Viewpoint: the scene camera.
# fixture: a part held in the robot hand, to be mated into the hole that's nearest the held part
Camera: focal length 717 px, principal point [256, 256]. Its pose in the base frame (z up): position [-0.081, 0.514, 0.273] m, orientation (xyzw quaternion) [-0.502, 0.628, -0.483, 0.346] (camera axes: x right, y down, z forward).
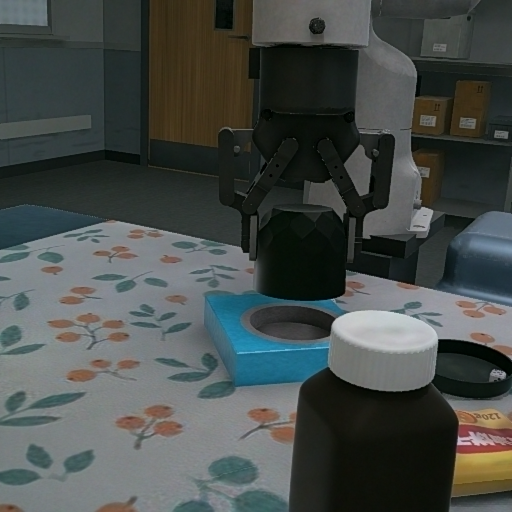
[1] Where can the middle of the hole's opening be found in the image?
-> [294, 321]
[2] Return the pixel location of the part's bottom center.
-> [298, 288]
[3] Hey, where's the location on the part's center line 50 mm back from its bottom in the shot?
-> [301, 228]
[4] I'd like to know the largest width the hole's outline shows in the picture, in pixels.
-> 90 px
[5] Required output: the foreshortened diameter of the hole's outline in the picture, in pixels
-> 34 px
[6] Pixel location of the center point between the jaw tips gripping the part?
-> [300, 259]
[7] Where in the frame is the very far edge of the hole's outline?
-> [295, 305]
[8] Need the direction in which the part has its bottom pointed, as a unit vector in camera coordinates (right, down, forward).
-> [-0.03, 0.98, 0.21]
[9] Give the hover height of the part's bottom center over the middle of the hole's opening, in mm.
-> 35.4 mm
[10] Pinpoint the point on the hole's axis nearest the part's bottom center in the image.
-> [297, 282]
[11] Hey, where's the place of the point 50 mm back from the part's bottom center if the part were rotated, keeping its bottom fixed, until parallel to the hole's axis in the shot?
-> [303, 229]
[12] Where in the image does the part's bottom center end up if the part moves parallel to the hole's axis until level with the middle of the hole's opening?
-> [296, 328]
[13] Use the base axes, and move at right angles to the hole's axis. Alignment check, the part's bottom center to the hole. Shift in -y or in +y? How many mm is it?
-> -y, 3.0 mm
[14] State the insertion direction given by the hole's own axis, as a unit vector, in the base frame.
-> [0.00, 0.00, -1.00]
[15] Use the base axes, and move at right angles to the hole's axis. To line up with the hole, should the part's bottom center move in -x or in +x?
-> +x
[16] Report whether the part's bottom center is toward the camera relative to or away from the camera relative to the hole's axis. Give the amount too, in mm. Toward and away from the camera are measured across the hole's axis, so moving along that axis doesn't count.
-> Hard to tell from this view: somewhere between 17.0 mm toward and 7.0 mm toward. A closer look or another angle would help.
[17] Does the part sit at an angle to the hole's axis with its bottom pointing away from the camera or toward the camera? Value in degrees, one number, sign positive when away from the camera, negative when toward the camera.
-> -5.0
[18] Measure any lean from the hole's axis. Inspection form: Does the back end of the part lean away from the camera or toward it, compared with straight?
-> The back end leans 5.0° away from the camera.
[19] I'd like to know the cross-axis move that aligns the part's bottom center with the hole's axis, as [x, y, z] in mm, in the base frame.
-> [13.6, -3.0, 0.0]
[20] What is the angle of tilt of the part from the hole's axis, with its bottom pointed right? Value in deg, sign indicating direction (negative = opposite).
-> 1.4
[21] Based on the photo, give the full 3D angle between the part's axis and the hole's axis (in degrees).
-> 5.1 deg
